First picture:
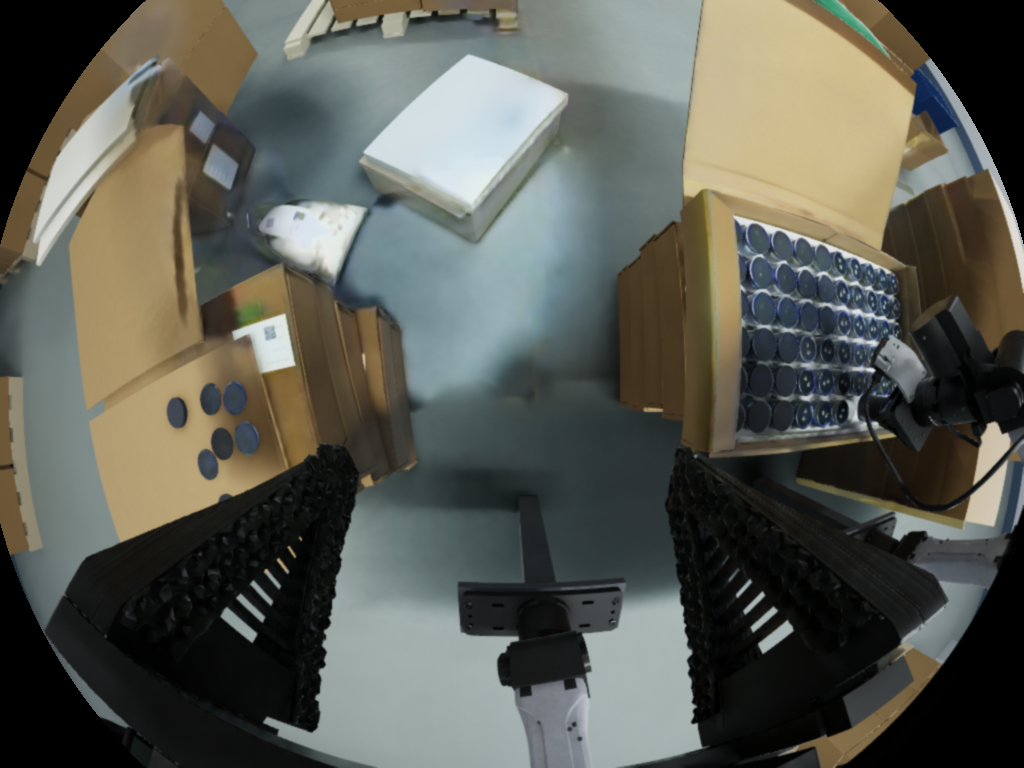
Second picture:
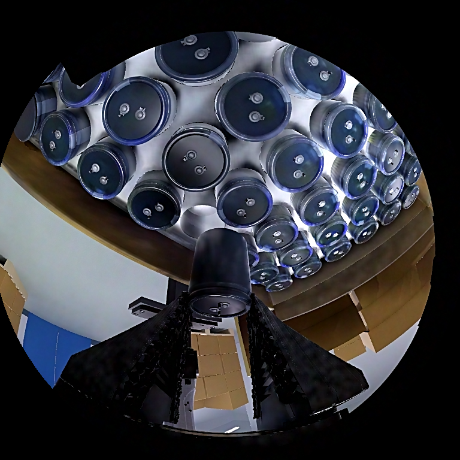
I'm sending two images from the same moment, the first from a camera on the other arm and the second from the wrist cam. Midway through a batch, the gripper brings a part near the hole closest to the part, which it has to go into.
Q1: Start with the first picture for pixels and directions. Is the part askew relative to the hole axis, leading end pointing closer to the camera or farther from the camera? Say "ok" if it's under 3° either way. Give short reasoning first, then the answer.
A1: If it were straight, the part would be seen about 56° from end-on
It's seen about 50° from end-on
Its tail end leans 56 - 50 = 6° closer to the camera, so its leading end points farther from the camera
Answer: Farther

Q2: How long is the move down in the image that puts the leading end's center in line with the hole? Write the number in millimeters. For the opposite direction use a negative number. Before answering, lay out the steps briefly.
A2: Leading end at [864, 405], hole at [848, 410]
Gap along the axis ≈ 24.8 mm
Pushed straight in, it lands at [852, 404]
Its miss has a component of 7.3 px up in the image
Scale that way ≈ 0.64 px/mm
Offset = 7.3 / 0.64 = 11.4 mm
Answer: 11.4

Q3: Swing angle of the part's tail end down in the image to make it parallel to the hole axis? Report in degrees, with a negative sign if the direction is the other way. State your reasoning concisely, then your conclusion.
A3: Leading end at [864, 405]
30 mm back along its center line: [877, 408]
If it were straight, that would be at [878, 408]
The difference has a component of 0.8 px down in the image
At about 0.69 px/mm, that's 0.8 / 0.69 = 1.2 mm
Its tail end leans asin(1.2 / 30) = 2° that way, so its leading end points up in the image
Answer: -2

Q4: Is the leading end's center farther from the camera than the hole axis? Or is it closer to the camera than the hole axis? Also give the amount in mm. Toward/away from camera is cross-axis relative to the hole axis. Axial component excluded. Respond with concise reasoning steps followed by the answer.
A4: The first picture: leading end at [864, 405], hole at [848, 410]
The second picture: leading end at [221, 245], hole at [202, 223]
Let g be the gap along the axis, d the offset away from the first picture's camera, and s the offset downward in the first picture
s ≈ -11.5 mm
In the first picture it looks 25.4 mm out along the axis: 0.81 g + 0.59 d + 0.01 s = 25.4
In the second picture it looks 14.7 mm across the axis (right is positive): 0.69 d - 0.72 s = 14.7
Solving: g = 24.7 mm, d = 9.3 mm
Answer: 9.3 mm farther
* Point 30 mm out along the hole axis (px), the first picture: [862, 413]
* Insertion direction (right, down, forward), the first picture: [-0.01, -0.07, 1.00]
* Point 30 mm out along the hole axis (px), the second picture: [202, 251]
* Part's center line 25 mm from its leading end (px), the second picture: [220, 273]
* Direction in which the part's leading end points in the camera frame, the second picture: [-0.01, -0.67, 0.75]
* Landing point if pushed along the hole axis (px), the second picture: [219, 223]

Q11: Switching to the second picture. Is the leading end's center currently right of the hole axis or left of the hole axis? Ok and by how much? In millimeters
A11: 14.7 mm right

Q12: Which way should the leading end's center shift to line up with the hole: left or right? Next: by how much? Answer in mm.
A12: 14.7 mm left
